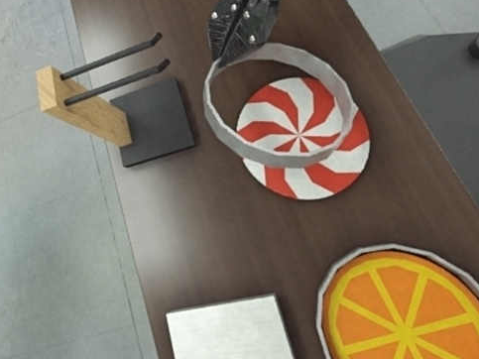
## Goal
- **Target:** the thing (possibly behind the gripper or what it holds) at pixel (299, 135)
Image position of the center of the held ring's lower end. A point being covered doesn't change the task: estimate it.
(272, 106)
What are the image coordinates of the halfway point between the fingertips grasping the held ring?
(218, 66)
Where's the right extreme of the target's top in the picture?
(368, 130)
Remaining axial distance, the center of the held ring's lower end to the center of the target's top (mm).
Can't tell exactly when looking along the axis: probably 6 to 56 mm. A side view would settle it.
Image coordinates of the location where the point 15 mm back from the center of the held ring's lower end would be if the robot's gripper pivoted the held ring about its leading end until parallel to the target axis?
(271, 103)
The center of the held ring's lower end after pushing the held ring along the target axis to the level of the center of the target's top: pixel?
(274, 115)
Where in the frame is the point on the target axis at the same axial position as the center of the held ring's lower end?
(298, 127)
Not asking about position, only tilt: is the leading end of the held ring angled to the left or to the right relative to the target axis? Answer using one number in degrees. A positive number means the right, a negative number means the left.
-18.3
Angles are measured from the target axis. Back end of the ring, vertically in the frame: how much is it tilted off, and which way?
20.0°, up
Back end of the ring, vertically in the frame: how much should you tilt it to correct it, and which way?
20.0°, down
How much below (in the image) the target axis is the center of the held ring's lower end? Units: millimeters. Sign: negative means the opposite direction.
-24.1
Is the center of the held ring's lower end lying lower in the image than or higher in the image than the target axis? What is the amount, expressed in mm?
24.1 mm higher
